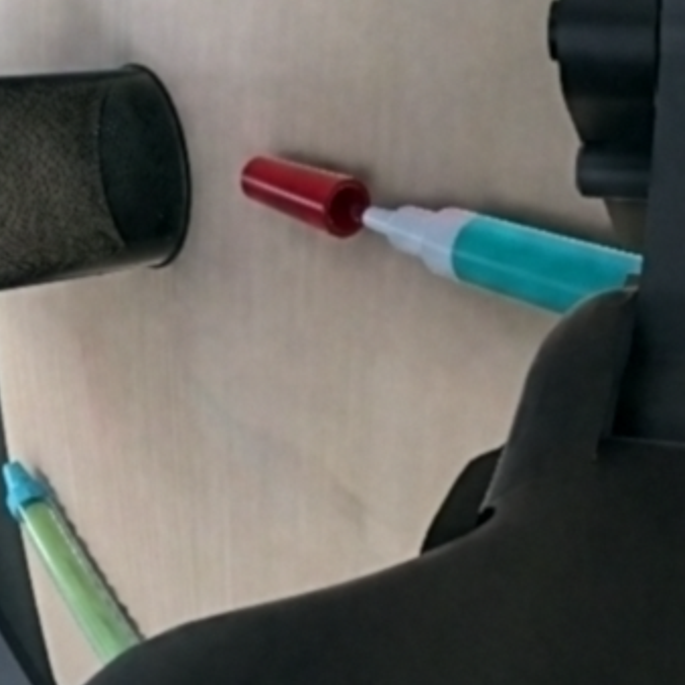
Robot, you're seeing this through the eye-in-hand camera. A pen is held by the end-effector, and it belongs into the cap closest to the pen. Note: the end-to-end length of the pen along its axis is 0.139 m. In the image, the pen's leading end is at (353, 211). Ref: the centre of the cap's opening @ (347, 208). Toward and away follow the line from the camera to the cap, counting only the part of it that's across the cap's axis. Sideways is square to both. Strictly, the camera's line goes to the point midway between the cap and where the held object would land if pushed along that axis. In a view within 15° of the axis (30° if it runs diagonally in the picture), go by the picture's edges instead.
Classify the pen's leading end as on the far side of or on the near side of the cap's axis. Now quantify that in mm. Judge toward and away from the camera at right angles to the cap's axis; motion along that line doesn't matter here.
Near side, 2 mm

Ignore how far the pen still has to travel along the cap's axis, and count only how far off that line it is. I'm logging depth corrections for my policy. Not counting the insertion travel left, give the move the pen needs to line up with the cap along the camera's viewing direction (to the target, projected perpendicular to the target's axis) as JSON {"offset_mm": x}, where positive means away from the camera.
{"offset_mm": 2}

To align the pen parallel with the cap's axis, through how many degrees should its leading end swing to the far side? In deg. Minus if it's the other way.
-1

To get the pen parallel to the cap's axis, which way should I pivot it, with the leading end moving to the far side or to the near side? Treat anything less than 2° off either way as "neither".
neither

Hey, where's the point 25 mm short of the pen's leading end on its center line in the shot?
(418, 232)

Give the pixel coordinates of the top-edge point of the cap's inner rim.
(355, 186)

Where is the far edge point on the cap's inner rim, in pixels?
(364, 214)

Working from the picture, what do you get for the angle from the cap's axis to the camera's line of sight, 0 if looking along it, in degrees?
42°

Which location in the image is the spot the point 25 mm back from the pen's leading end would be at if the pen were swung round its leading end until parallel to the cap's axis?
(419, 233)

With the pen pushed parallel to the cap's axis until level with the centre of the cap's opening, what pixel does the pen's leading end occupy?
(342, 207)
